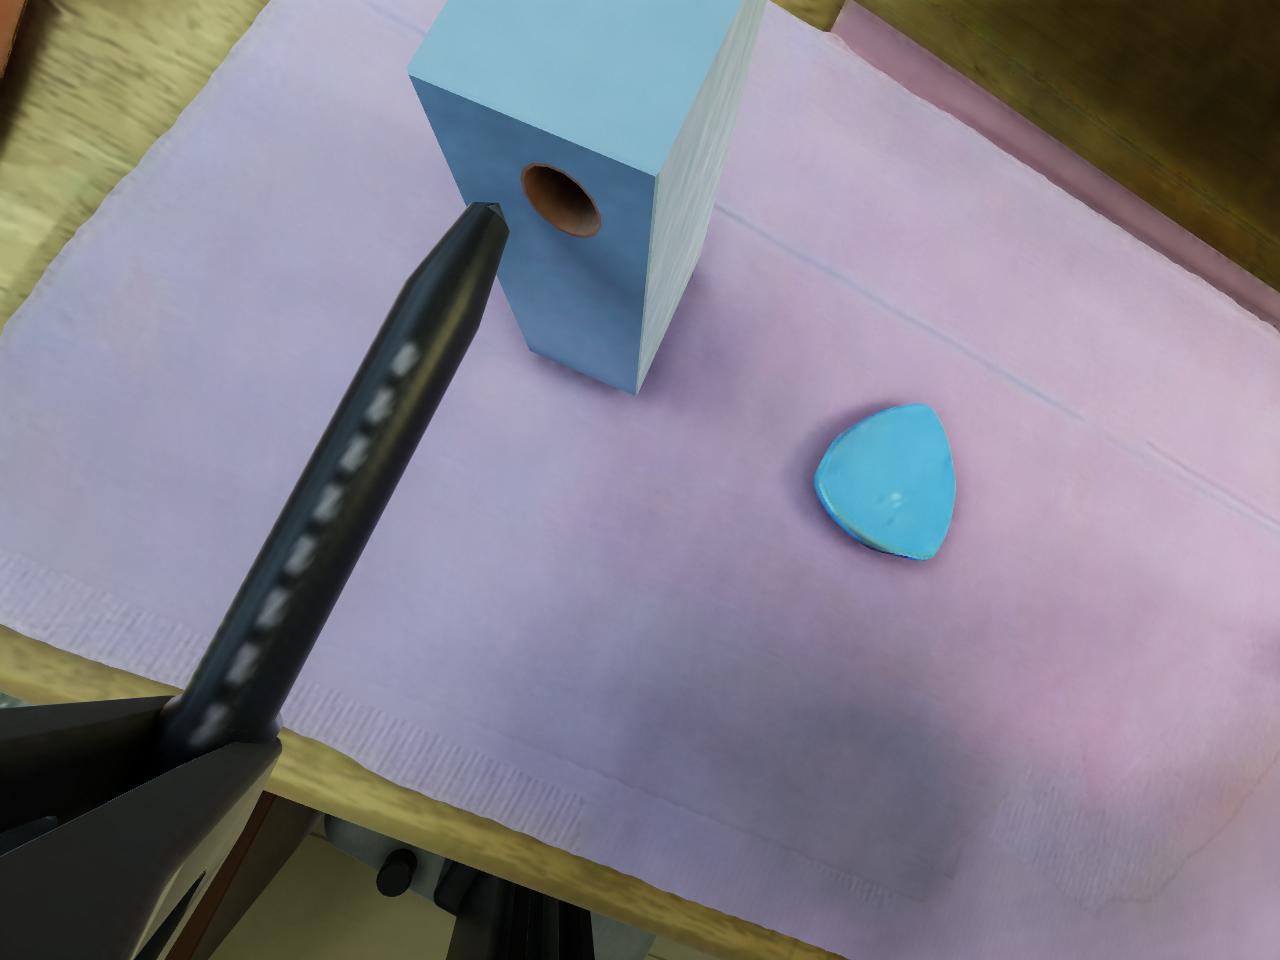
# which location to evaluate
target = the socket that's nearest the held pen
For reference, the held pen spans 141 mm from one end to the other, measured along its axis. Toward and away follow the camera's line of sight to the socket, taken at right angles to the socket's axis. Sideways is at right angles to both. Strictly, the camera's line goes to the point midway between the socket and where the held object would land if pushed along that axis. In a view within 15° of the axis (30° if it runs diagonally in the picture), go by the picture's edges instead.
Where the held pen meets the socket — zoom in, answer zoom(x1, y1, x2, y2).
zoom(270, 50, 670, 450)
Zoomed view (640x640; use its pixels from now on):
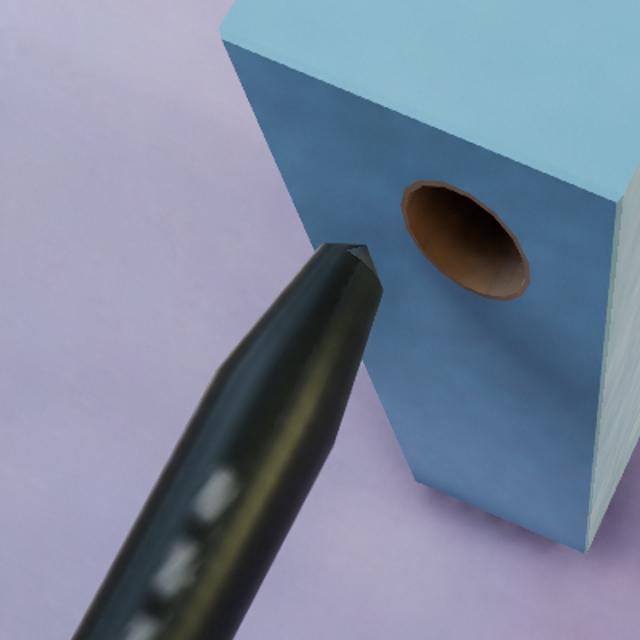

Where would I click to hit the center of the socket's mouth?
(466, 245)

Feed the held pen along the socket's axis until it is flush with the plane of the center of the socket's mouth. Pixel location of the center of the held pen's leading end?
(383, 211)

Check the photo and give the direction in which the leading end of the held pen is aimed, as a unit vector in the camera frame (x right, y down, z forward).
[0.43, -0.90, 0.10]

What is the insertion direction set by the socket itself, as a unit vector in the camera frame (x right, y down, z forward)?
[0.40, -0.91, 0.16]

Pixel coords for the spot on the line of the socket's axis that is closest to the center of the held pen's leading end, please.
(449, 278)

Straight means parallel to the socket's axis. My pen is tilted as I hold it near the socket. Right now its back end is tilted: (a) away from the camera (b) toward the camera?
a

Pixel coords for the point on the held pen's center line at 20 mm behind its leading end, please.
(261, 439)

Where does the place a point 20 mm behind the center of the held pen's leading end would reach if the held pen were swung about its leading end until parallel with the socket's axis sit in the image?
(262, 436)
